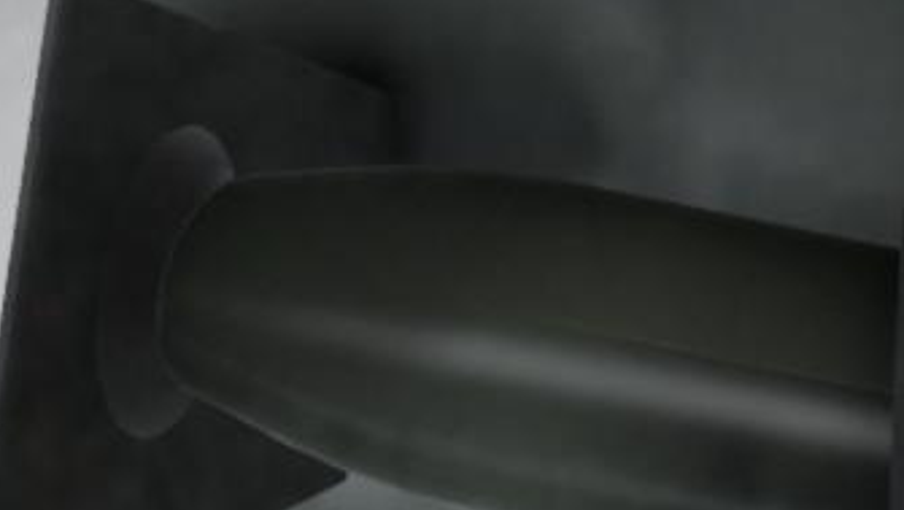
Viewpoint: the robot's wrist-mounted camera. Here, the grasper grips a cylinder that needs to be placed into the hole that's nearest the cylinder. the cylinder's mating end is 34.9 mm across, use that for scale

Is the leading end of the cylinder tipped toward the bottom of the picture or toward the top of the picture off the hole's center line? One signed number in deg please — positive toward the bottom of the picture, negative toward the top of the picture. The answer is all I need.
-5
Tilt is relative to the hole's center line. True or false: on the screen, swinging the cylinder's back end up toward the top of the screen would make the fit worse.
False
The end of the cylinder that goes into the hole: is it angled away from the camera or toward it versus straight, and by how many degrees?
Away from the camera, 5°
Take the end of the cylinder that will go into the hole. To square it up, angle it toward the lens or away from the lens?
Toward the lens
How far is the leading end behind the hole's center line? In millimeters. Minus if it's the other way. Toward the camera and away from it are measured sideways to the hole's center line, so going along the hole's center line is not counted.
-4
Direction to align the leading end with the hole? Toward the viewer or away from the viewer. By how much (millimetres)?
Away, 4 mm
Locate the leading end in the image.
[213, 280]
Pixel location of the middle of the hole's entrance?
[175, 280]
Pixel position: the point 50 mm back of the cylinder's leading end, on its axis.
[643, 368]
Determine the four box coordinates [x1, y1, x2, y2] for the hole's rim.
[95, 126, 240, 438]
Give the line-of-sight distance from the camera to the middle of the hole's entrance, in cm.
19.1 cm
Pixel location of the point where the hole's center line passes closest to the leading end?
[227, 286]
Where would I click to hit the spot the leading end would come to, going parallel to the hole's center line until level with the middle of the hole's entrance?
[160, 274]
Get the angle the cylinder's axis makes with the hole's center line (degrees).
8°
